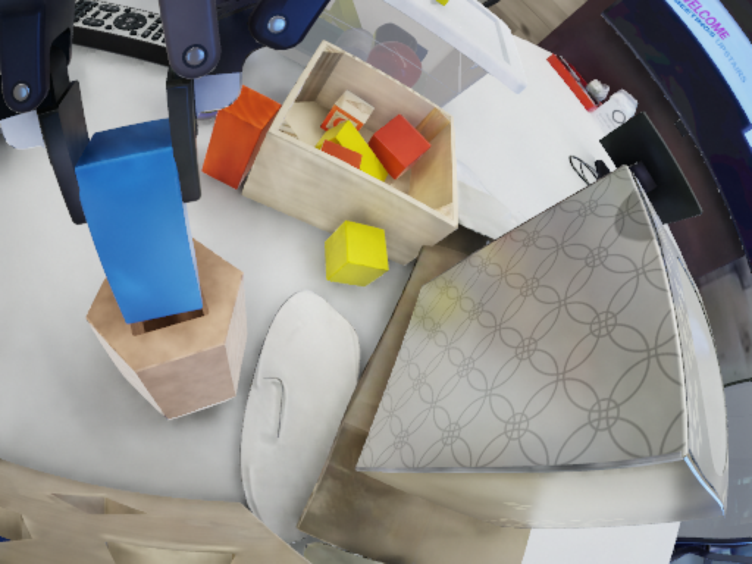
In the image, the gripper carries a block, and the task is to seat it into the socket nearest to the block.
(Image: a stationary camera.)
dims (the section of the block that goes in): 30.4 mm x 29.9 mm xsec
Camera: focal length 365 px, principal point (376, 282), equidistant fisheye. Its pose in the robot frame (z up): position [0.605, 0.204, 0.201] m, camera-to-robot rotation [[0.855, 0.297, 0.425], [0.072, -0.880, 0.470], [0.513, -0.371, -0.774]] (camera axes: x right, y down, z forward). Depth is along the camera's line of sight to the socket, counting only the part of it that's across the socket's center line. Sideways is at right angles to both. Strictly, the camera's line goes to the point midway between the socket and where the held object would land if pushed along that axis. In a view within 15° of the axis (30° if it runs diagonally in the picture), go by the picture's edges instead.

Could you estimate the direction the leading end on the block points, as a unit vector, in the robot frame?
[0.37, -0.35, -0.86]
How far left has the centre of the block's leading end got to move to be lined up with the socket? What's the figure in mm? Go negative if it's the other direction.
0.4
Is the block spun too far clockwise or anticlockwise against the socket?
clockwise
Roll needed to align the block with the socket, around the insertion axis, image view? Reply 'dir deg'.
ccw 7
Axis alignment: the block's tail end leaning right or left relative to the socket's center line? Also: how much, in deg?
0°
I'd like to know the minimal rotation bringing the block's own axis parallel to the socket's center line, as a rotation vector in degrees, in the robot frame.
[7, 5, 1]
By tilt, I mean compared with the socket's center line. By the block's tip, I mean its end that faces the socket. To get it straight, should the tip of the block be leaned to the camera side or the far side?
Lean it 9° to the far side.
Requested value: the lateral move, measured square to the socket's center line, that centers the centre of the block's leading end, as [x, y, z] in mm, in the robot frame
[-0.5, 0.0, -0.1]
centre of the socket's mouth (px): (163, 293)
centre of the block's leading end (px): (163, 289)
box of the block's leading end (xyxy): [126, 258, 203, 325]
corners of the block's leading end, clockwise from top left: (129, 271), (196, 258), (203, 309), (126, 325)
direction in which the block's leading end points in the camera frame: [-0.15, 0.74, 0.66]
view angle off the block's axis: 50°
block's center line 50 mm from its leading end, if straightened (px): (136, 178)
